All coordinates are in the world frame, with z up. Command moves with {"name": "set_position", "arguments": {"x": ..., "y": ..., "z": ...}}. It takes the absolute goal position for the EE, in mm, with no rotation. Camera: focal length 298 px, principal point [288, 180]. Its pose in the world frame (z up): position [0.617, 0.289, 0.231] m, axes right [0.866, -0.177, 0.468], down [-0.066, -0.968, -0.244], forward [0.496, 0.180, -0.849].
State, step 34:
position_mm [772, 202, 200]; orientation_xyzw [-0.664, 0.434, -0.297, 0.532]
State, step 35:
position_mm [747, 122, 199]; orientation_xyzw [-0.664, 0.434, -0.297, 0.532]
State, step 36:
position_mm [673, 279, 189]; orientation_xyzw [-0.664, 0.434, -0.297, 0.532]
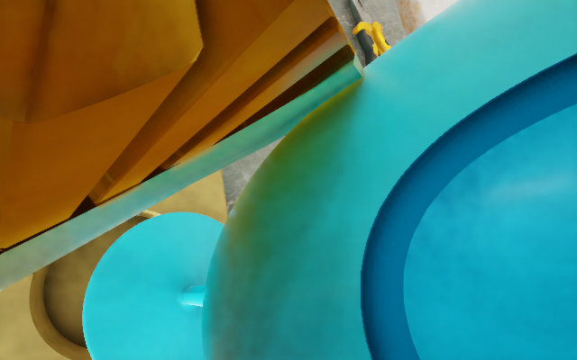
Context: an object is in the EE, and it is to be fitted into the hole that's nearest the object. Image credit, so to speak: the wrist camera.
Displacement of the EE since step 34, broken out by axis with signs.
[-99, 77, -11]

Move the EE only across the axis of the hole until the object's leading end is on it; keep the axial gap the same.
{"name": "set_position", "arguments": {"x": 650, "y": 289, "z": 189}}
